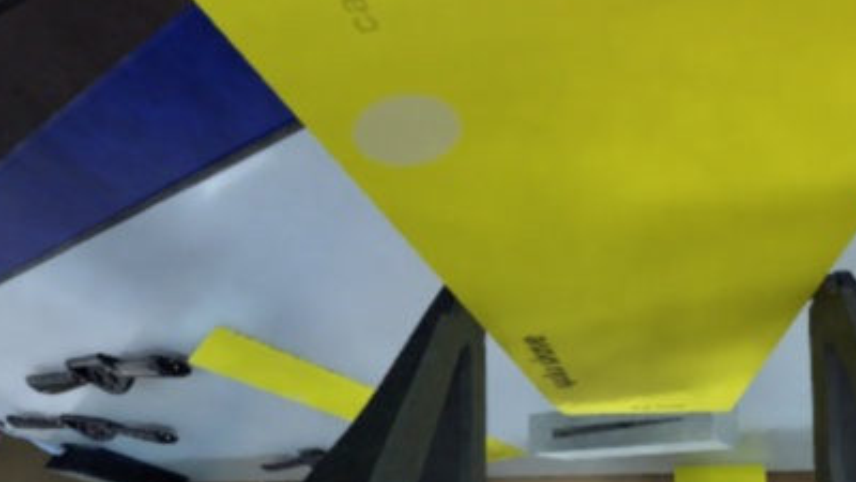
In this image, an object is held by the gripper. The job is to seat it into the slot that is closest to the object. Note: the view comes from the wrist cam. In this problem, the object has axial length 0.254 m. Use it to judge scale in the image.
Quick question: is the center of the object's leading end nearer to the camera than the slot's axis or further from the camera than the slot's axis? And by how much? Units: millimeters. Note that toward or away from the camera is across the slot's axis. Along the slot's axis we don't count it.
28.0 mm nearer
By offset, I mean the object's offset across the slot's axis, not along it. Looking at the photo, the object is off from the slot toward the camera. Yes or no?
Yes
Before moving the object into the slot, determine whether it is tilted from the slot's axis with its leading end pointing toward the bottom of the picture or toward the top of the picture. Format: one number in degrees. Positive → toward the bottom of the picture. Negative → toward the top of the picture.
+9
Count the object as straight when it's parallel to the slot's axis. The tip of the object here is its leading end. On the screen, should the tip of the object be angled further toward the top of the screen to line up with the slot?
Yes
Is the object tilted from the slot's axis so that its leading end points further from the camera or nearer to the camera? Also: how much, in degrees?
22° further
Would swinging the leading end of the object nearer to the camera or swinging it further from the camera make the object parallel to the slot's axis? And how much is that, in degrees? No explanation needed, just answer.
22° nearer
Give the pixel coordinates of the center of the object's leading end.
[646, 412]
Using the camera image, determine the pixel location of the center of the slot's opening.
[613, 425]
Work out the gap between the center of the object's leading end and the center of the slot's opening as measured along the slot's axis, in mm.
24.2
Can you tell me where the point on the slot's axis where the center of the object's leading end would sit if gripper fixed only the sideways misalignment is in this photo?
[590, 418]
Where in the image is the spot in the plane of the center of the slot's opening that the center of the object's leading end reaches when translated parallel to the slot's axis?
[666, 419]
